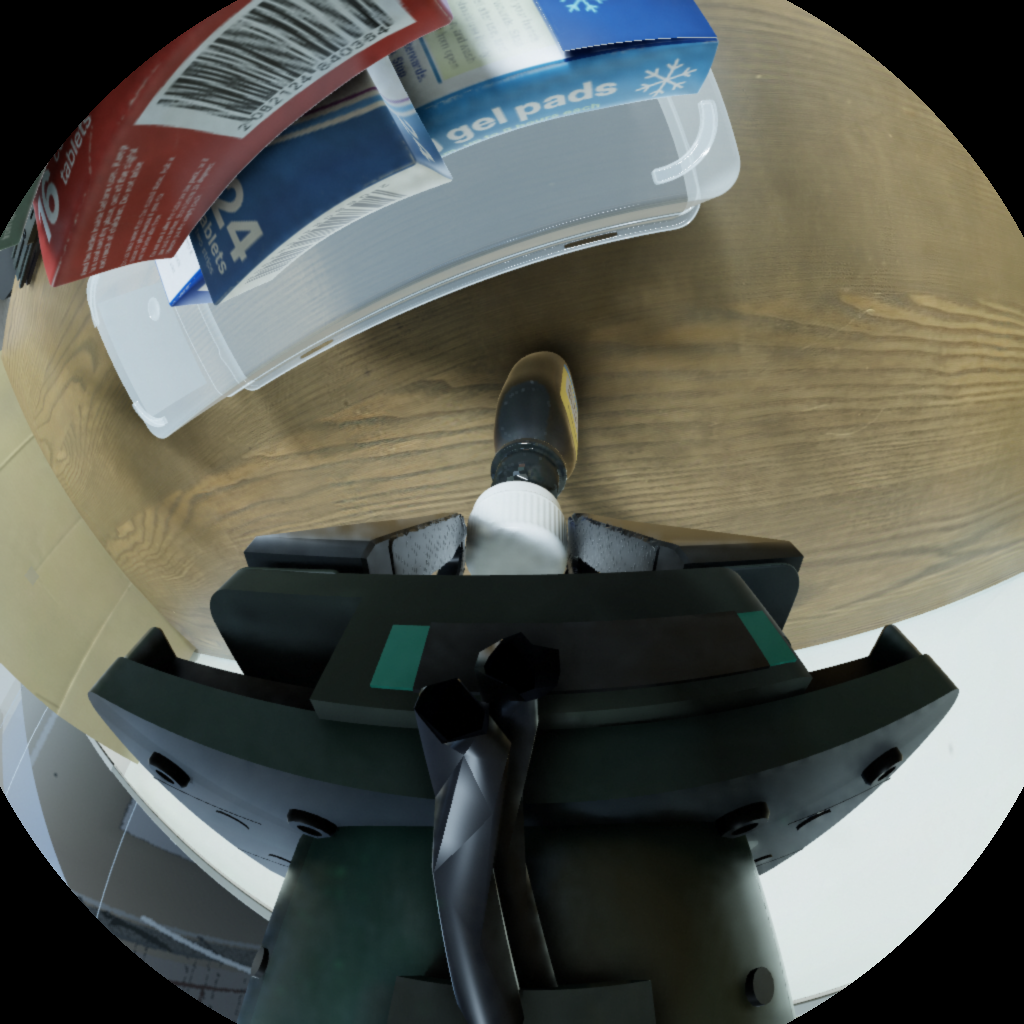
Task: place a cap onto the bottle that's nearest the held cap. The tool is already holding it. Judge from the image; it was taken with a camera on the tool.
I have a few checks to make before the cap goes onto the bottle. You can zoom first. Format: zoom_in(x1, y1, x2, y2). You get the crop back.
zoom_in(440, 400, 630, 590)
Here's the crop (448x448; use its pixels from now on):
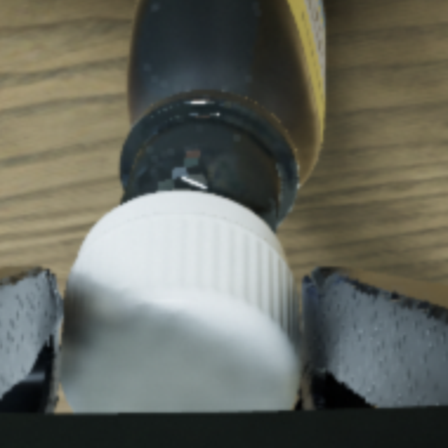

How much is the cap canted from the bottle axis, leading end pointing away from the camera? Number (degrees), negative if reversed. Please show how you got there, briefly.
Leading end at (182, 276)
20 mm back along its center line: (179, 381)
If it were straight, that would be at (157, 380)
The difference has a component of 2.5 px nearer to the camera
At about 5.71 px/mm, that's 2.5 / 5.71 = 0.4 mm
Its back end leans asin(0.4 / 20) = 1° that way, so its leading end points further from the camera
=> 1

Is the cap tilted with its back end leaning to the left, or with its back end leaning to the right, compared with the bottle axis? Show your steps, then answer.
Leading end at (182, 276)
20 mm back along its center line: (179, 381)
If it were straight, that would be at (157, 380)
The difference has a component of 21.4 px to the right
At about 8.3 px/mm, that's 21.4 / 8.3 = 2.6 mm
Its back end leans asin(2.6 / 20) = 7° that way, so its leading end points to the left
=> Right

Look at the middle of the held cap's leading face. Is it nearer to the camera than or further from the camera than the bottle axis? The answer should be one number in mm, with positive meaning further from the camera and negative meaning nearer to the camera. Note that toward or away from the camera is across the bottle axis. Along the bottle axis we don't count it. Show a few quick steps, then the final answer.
Leading end at (182, 276), bottle at (195, 232)
Gap along the axis ≈ 13.4 mm
Pushed straight on, it lands at (195, 219)
Its miss has a component of 13.0 px nearer to the camera
Scale that way ≈ 5.4 px/mm
Offset = 13.0 / 5.4 = 2.4 mm
=> -2.4

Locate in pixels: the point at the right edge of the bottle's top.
(274, 251)

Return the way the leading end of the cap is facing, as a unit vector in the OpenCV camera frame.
[0.03, -0.62, 0.78]

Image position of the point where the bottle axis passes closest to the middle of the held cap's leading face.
(181, 290)

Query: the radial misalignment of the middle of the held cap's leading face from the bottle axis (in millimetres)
2.4
